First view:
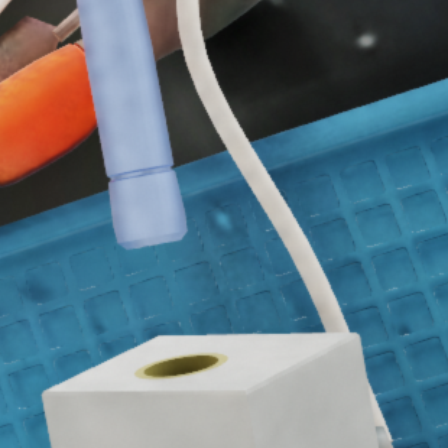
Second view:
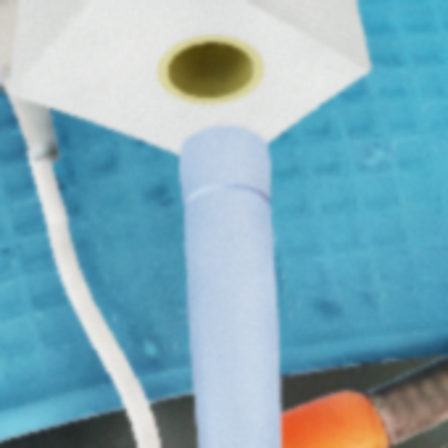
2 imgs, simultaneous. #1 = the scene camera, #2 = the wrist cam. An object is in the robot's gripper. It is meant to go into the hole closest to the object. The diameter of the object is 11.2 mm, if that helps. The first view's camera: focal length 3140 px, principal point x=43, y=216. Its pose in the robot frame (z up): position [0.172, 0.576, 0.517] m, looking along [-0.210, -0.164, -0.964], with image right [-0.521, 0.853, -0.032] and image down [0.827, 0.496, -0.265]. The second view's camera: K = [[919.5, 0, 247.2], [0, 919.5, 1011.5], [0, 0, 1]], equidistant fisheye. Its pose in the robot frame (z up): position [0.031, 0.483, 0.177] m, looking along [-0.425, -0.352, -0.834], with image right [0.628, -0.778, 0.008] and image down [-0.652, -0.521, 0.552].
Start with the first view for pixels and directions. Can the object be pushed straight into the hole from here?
Not yet. Tilt the object's back end 11.0° nearer to the camera, pivoting on its leading end. Shift the object 0.8 mm to the right and 3.3 mm further from the camera. Then push it straight in.
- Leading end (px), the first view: x=153, y=244
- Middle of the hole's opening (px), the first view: x=181, y=366
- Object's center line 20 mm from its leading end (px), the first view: x=130, y=116
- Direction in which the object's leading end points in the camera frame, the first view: [0.18, 0.98, -0.02]
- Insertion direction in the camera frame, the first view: [0.18, 0.97, 0.17]
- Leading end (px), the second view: x=223, y=142
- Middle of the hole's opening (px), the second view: x=210, y=70
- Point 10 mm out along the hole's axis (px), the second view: x=213, y=111
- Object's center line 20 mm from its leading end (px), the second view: x=230, y=265
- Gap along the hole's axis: 20.2 mm
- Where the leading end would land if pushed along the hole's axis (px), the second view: x=217, y=54
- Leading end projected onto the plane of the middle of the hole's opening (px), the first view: x=176, y=371
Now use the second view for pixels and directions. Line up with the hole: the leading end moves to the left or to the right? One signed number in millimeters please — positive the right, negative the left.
-1.0
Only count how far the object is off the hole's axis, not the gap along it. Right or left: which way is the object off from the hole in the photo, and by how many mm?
Right, 1.0 mm
